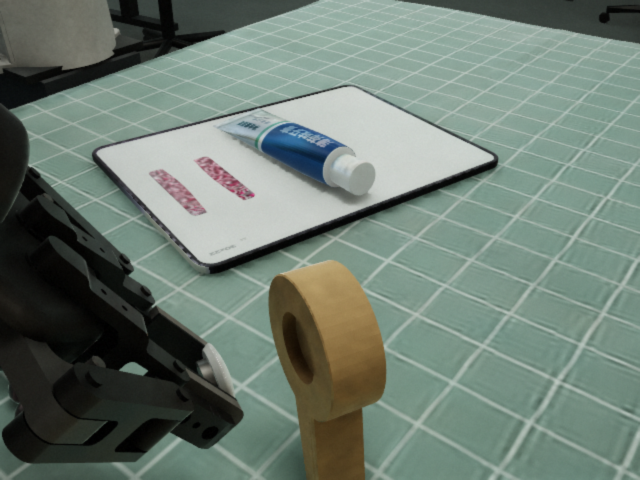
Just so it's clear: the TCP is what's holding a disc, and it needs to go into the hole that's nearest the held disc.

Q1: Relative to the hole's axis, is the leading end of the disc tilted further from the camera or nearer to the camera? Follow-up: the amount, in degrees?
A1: 5° nearer
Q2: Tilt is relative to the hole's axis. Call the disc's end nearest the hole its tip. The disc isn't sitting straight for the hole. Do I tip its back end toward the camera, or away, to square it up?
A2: Toward
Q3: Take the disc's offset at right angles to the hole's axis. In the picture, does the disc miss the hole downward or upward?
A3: It misses downward in the picture.
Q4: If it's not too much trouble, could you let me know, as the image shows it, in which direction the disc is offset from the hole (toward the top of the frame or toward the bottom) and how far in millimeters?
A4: Toward the bottom of the frame, 1 mm
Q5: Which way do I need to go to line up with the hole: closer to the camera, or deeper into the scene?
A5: Closer to the camera.
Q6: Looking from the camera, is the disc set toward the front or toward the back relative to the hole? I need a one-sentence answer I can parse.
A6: It is set toward the back.
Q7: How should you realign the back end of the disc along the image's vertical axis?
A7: Tilt it up
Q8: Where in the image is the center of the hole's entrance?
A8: (297, 348)
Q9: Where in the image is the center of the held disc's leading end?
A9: (228, 373)
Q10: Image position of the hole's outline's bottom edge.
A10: (308, 384)
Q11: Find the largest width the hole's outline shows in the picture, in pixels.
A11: 76
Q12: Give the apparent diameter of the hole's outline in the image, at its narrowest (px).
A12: 23
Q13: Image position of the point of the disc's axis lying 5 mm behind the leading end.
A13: (217, 378)
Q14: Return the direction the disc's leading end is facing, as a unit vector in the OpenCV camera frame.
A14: [0.89, -0.32, 0.31]
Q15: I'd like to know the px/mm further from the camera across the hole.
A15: 0.7
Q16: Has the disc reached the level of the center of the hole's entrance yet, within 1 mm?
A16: No
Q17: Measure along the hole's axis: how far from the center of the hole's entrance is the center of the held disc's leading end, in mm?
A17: 30 mm
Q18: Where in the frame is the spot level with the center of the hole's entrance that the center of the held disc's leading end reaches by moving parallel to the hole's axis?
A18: (295, 351)
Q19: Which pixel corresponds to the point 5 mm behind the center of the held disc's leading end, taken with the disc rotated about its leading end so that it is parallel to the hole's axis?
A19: (217, 377)
